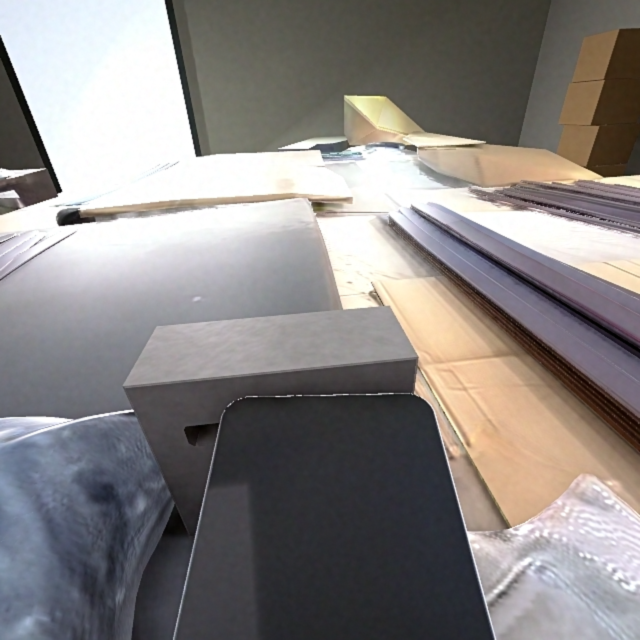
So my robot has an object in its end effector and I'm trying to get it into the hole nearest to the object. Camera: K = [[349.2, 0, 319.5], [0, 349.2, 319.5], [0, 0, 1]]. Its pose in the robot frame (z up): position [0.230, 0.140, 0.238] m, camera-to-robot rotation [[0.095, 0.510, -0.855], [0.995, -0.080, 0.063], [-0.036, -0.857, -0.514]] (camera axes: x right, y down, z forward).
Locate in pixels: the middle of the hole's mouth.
[284, 426]

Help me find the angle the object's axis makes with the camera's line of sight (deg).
58

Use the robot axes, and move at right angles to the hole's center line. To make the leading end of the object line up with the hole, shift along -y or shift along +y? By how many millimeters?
17.2 mm -y

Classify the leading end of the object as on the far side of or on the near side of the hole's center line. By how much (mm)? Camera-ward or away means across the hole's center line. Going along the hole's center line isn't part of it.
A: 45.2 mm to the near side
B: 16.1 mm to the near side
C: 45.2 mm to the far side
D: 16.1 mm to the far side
B

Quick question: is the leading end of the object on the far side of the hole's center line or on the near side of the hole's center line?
Near side

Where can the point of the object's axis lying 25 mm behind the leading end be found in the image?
[328, 467]

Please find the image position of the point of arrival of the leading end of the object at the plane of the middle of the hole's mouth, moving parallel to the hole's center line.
[326, 392]

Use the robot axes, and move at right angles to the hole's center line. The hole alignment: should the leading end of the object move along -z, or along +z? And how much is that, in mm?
16.1 mm -z

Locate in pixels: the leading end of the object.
[327, 399]

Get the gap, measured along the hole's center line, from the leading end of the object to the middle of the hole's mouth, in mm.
4.0

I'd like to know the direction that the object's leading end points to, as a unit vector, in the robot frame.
[-0.97, 0.10, 0.24]

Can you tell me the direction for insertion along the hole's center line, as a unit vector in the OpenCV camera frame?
[-0.10, -0.51, 0.85]

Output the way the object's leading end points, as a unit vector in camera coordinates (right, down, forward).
[-0.01, -0.70, 0.71]

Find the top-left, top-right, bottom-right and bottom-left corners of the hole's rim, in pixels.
[182, 426], [379, 405], [378, 426], [190, 447]

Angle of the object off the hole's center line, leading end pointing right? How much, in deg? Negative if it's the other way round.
6

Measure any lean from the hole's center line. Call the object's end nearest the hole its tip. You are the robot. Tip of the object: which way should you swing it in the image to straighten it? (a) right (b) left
b

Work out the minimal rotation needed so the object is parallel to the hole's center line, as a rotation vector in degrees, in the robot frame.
[0, -14, 6]

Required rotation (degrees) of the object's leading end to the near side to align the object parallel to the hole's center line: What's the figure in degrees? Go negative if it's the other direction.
-14

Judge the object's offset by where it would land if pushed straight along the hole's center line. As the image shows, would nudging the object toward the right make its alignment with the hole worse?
Yes

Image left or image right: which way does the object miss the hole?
Image right

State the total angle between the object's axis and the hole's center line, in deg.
15
